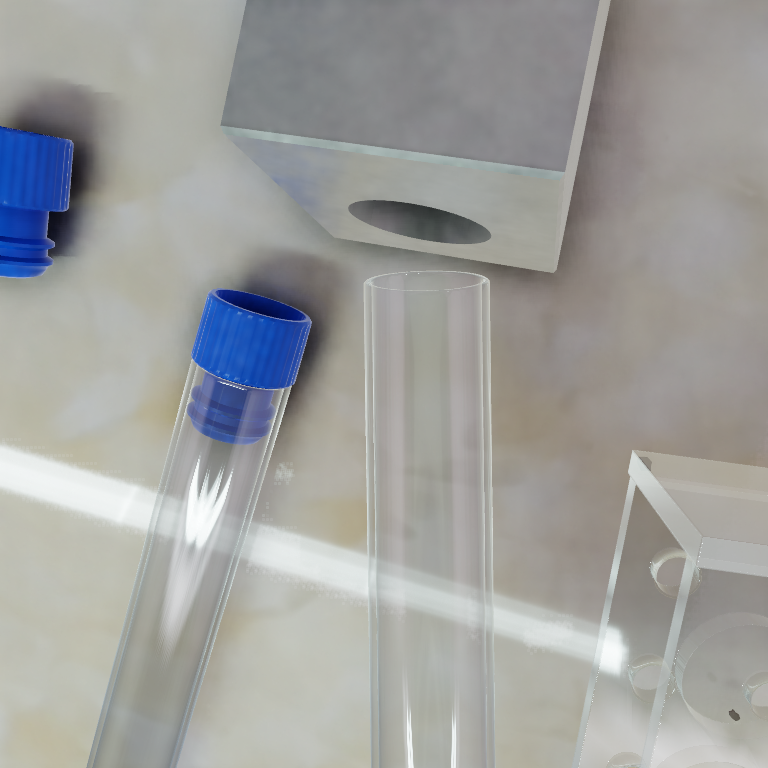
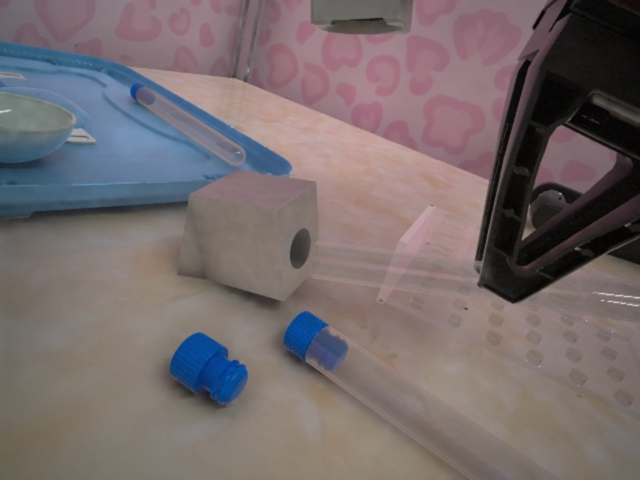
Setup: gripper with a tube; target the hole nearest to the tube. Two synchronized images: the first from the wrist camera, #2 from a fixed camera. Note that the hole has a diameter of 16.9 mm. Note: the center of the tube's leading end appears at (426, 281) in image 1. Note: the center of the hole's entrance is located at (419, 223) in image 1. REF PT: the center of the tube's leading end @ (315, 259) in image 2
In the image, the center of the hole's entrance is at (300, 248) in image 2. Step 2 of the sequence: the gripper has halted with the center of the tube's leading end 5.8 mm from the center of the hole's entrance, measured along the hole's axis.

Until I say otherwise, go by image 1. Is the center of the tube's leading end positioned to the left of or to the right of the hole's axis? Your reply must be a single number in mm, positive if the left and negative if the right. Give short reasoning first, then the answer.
Leading end at (426, 281), hole at (419, 223)
Gap along the axis ≈ 5.8 mm
Pushed straight in, it lands at (435, 234)
Its miss has a component of 18.4 px to the right
Scale that way ≈ 8.42 px/mm
Offset = 18.4 / 8.42 = 2.2 mm
Answer: -2.2
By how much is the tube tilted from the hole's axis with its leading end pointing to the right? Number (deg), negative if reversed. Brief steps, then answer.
Leading end at (426, 281)
50 mm back along its center line: (432, 699)
If it were straight, that would be at (343, 689)
The difference has a component of 88.8 px to the right
At about 8.38 px/mm, that's 88.8 / 8.38 = 10.6 mm
Its back end leans asin(10.6 / 50) = 12° that way, so its leading end points to the left
Answer: -12
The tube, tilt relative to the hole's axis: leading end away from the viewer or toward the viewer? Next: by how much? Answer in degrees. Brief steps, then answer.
If it were straight, the tube would be seen about 81° from end-on
It's seen about 81° from end-on
Its back end leans 81 - 81 = 0°
Answer: 0 deg
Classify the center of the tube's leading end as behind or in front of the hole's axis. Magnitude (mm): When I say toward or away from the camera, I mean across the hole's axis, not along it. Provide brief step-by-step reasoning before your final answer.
Image 1: leading end at (426, 281), hole at (419, 223)
Image 2: leading end at (315, 259), hole at (300, 248)
Let g be the gap along the axis, d the offset away from image 1's camera, and s the offset to the right in image 1
s ≈ 2.2 mm
In image 1 it looks 6.6 mm out along the axis: 0.97 g + 0.22 d = 6.6
In image 2 it looks 3.0 mm across the axis (down is positive): 0.93 d - 0.37 s = 3.0
Solving: g = 5.9 mm, d = 4.1 mm
Answer: behind, 4.1 mm
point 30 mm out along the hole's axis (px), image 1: (367, 477)
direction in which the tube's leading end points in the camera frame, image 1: [-0.01, -1.00, 0.03]
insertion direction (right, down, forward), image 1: [0.20, -0.98, 0.02]
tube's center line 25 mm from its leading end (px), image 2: (376, 267)
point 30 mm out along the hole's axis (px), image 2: (369, 264)
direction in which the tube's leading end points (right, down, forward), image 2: [-0.96, -0.12, 0.24]
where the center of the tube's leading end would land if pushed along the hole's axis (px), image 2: (302, 256)
